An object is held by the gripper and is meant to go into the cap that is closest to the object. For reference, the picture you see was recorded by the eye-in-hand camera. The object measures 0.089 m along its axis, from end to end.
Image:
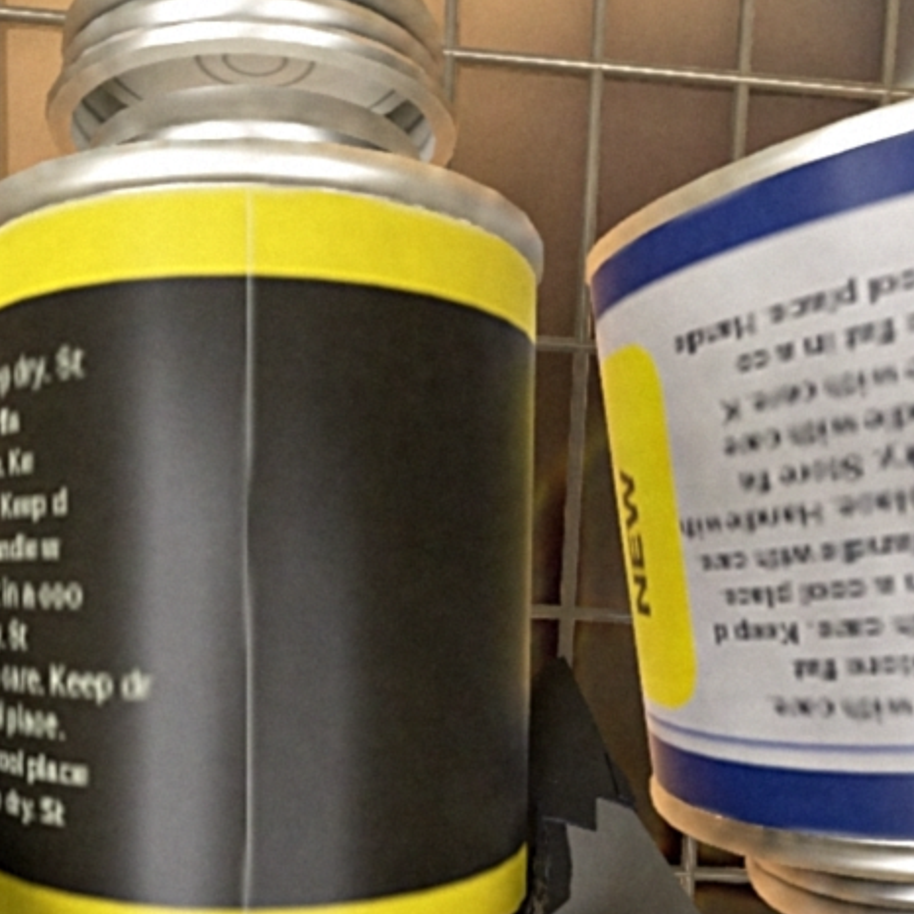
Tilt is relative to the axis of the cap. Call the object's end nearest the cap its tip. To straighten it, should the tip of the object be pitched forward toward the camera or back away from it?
The tip should be pitched forward toward the camera.
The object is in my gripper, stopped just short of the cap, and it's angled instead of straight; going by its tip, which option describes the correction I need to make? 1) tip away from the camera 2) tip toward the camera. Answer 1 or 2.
2
